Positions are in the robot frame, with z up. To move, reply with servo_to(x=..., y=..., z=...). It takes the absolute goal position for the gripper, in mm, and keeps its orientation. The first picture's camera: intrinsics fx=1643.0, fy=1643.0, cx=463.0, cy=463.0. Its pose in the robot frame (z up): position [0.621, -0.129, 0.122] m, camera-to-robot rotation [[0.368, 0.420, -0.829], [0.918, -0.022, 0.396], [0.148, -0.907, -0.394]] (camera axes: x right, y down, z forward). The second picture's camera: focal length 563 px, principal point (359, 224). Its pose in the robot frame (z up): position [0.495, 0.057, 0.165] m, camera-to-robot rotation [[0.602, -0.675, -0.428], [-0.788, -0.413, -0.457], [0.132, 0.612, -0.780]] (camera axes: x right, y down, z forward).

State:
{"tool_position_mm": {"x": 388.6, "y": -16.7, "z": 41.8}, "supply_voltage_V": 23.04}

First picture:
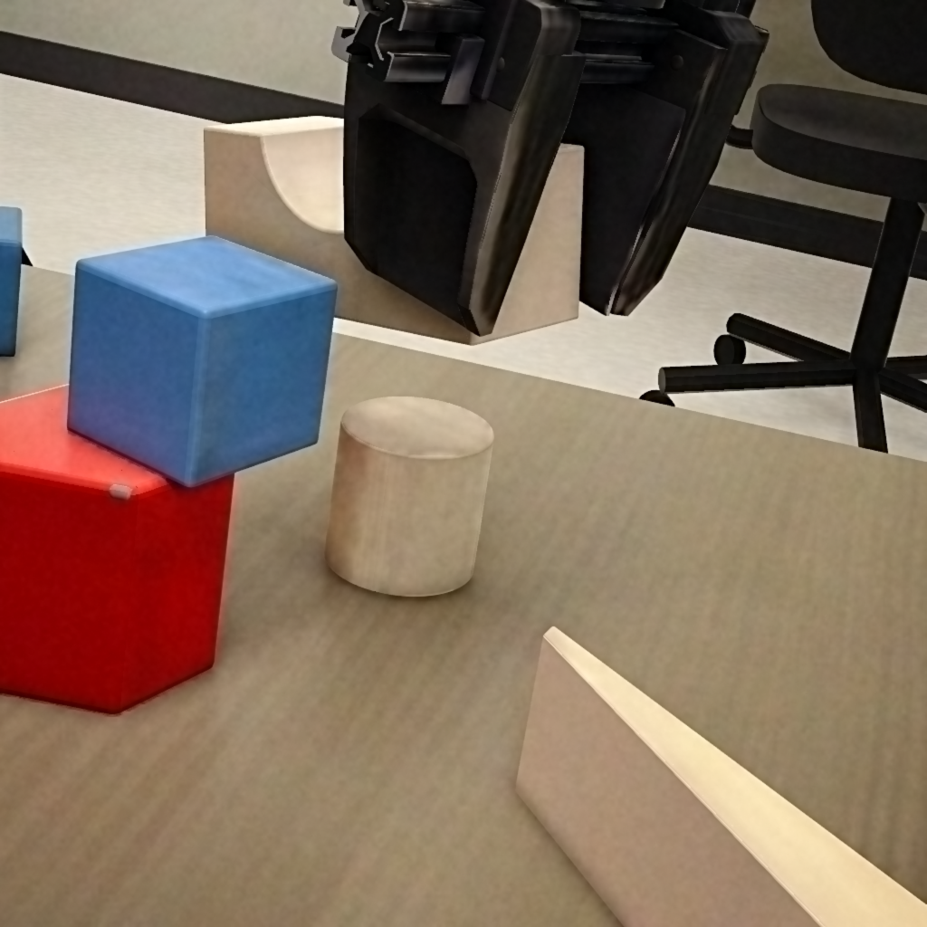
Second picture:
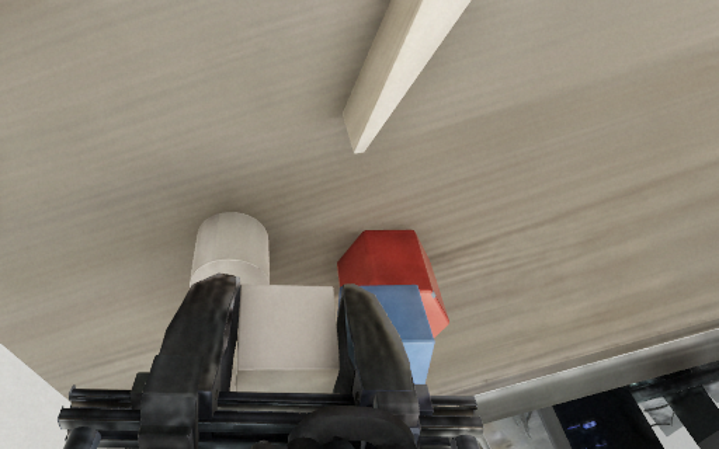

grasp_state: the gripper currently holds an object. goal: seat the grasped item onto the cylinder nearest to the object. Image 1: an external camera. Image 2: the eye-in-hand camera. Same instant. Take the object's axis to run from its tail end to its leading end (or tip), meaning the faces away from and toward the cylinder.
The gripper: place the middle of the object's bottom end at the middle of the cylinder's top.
servo_to(x=376.8, y=-2.4, z=13.6)
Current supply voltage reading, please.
23.04 V
